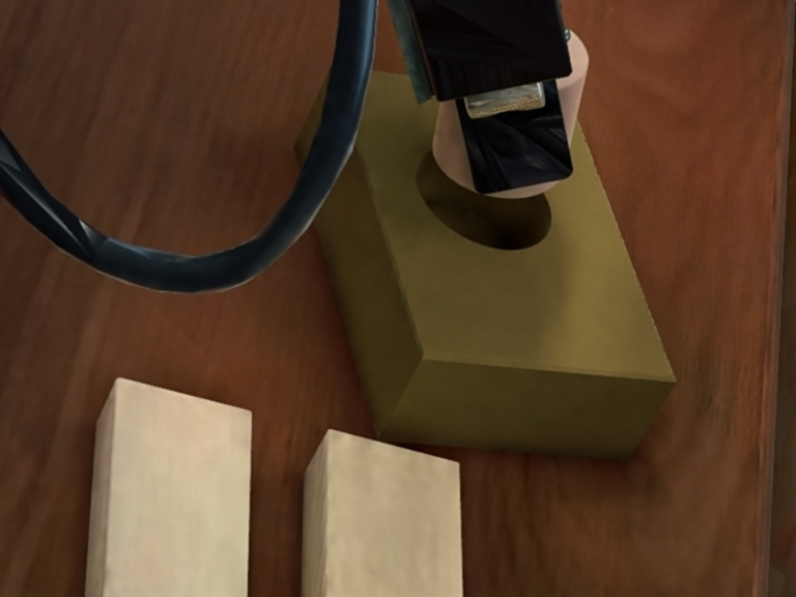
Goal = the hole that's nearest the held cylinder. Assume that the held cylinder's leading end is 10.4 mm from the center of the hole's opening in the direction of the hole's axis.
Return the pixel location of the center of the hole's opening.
[484, 196]
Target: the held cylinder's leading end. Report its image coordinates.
[498, 156]
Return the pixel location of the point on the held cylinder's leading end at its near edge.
[478, 194]
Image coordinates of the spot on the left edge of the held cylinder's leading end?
[434, 136]
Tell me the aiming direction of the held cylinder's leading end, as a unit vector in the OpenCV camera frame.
[-0.13, 0.75, 0.65]
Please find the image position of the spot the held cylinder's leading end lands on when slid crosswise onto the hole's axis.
[502, 162]
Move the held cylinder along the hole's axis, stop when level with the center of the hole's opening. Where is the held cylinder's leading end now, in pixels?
[480, 190]
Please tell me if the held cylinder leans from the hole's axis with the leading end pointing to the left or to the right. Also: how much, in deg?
Right, 13 degrees
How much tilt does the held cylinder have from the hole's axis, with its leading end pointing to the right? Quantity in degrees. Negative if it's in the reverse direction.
13
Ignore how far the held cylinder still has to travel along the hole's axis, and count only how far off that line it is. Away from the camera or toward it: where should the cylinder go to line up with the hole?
Toward it
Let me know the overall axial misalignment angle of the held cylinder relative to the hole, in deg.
13 degrees
